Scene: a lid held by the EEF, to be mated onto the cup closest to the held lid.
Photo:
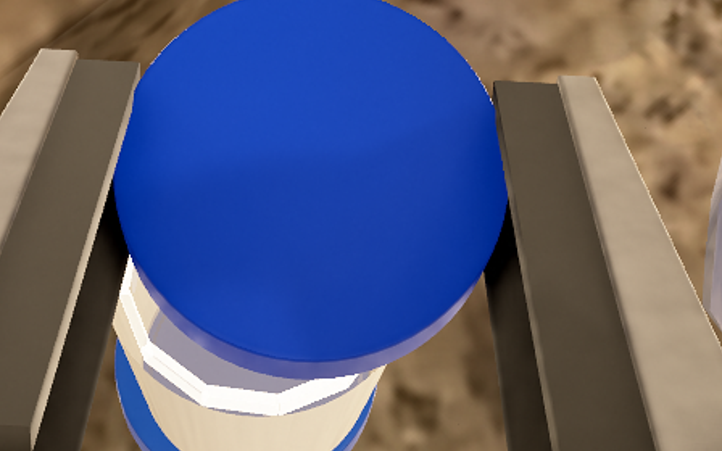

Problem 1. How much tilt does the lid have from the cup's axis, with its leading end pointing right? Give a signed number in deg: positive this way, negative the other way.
1
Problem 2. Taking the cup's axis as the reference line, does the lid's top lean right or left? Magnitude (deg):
Left, 1 degree
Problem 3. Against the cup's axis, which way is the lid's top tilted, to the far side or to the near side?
Near side
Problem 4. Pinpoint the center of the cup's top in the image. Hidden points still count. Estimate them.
(260, 262)
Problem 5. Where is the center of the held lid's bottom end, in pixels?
(309, 192)
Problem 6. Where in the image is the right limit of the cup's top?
(404, 274)
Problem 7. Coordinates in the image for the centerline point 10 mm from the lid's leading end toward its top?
(311, 165)
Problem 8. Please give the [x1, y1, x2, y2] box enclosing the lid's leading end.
[120, 20, 496, 379]
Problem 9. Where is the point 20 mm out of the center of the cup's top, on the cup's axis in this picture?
(263, 209)
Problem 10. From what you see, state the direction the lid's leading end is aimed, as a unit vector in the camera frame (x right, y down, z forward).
[-0.01, 0.32, 0.95]
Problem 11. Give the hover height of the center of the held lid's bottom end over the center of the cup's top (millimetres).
26.3 mm
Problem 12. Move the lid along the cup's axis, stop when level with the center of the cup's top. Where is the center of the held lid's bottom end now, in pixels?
(300, 263)
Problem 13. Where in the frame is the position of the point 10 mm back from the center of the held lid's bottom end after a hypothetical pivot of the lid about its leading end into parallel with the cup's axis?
(312, 159)
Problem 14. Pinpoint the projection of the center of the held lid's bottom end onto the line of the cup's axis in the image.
(264, 191)
